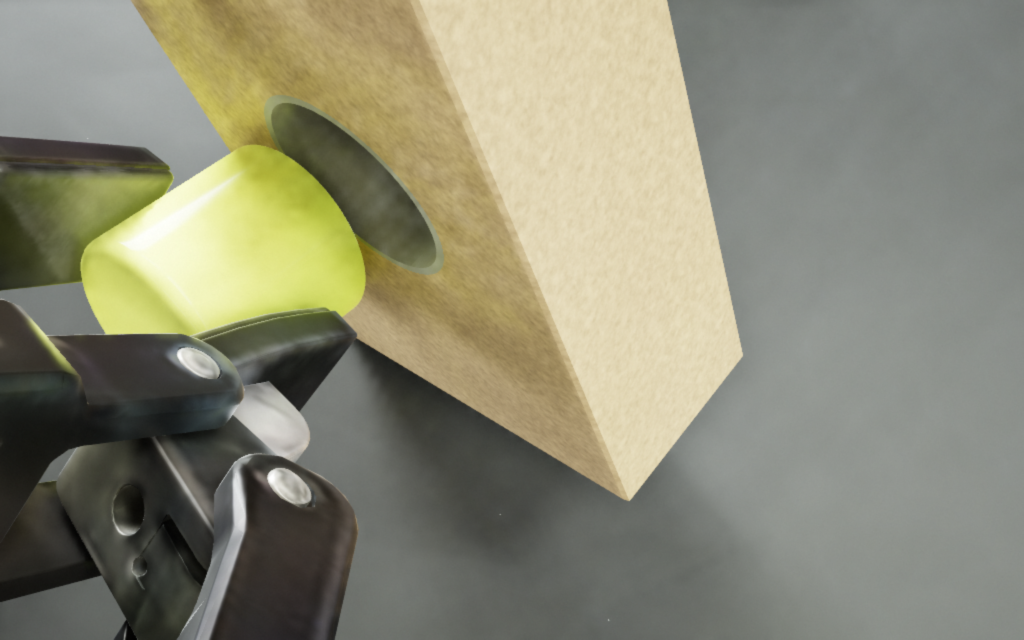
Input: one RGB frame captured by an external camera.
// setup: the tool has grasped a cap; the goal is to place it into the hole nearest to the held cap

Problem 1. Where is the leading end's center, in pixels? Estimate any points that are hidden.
[294, 231]

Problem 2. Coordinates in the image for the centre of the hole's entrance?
[352, 189]

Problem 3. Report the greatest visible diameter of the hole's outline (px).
223

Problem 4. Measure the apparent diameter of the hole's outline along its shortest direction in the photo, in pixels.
69

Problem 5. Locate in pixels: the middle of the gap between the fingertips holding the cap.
[218, 289]

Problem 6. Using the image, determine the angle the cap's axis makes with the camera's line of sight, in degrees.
60.9

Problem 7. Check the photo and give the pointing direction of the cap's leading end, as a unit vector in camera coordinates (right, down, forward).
[0.61, -0.55, 0.57]

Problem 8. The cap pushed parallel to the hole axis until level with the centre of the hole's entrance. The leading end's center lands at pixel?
[319, 206]

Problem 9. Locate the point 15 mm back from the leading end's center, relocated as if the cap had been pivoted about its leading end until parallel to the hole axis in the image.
[227, 297]

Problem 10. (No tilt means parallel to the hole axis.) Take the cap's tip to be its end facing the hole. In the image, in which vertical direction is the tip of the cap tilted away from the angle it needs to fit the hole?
Down

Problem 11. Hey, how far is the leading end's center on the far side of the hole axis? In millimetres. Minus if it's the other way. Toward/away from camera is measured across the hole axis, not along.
18.2

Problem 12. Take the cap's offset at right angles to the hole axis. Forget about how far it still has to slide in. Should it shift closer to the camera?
Yes

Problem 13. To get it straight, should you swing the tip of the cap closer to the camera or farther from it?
closer

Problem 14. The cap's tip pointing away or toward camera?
away

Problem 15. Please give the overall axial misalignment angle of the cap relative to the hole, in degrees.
16.7
